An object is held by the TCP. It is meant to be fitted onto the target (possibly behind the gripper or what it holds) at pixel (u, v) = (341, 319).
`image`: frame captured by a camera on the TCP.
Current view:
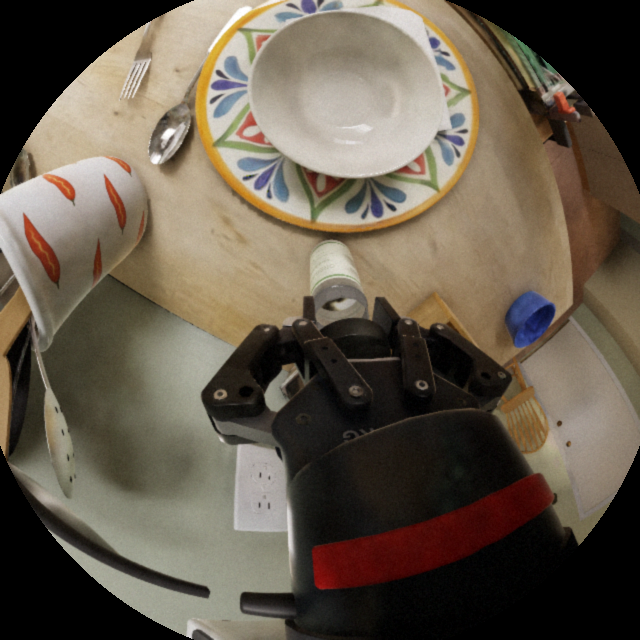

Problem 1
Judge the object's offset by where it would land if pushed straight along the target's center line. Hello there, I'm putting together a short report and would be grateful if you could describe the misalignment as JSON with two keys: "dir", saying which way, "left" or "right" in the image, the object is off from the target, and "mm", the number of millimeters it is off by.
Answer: {"dir": "right", "mm": 2}
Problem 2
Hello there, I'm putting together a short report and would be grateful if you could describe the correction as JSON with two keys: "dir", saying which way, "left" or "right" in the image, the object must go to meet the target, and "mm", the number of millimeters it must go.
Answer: {"dir": "left", "mm": 2}
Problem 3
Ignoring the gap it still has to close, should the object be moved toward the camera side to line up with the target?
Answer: No
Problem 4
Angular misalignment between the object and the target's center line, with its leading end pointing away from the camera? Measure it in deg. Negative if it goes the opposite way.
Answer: -2
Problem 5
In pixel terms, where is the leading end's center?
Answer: (349, 345)
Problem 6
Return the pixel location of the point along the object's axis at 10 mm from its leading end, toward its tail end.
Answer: (351, 357)
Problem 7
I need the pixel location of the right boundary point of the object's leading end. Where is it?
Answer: (386, 338)
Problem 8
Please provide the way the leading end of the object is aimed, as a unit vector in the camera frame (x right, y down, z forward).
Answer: [-0.06, -0.68, 0.73]
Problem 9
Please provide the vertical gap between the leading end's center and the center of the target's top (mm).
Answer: 32 mm
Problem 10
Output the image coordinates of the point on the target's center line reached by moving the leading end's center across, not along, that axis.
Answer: (347, 351)
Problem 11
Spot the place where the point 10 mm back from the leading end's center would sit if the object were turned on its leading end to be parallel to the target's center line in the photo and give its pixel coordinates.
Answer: (351, 357)
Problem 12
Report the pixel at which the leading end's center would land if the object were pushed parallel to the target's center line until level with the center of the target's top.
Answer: (343, 314)
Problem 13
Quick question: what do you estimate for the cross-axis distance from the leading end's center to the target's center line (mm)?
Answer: 5 mm
